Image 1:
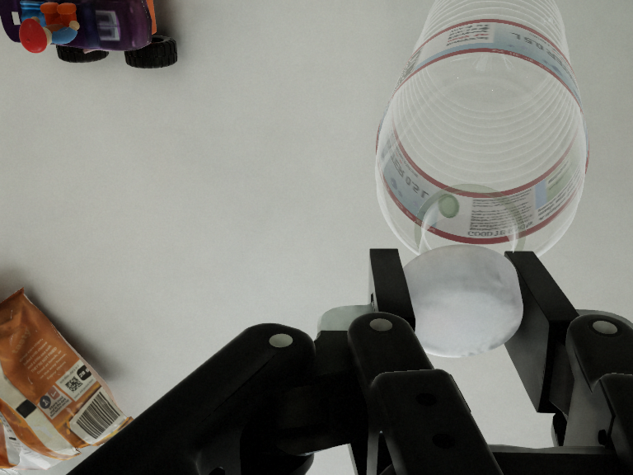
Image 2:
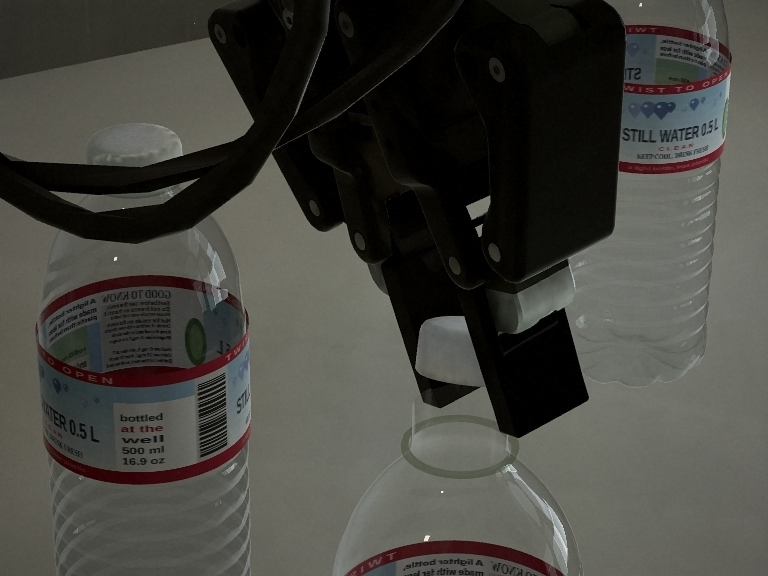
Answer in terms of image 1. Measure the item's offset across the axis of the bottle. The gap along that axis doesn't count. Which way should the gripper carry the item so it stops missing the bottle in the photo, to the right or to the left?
It should carry it to the right.
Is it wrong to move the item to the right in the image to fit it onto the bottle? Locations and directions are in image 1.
No
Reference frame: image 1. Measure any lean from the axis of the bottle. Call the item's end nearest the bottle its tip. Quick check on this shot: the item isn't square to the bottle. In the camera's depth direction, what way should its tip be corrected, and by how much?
Away from the camera, 14°
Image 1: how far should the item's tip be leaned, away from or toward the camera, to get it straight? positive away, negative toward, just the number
+14°
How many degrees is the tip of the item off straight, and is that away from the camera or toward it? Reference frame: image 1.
14°, toward the camera
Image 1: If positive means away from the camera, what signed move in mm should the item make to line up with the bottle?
-3 mm
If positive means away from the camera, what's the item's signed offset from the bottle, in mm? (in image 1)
+3 mm
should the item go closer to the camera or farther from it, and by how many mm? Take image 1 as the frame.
closer to the camera, 3 mm
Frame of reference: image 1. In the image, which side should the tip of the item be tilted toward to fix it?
Right
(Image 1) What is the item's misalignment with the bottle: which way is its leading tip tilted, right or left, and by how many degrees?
Left, 14 degrees
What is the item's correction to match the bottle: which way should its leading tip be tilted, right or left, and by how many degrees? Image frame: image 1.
Right, 14 degrees
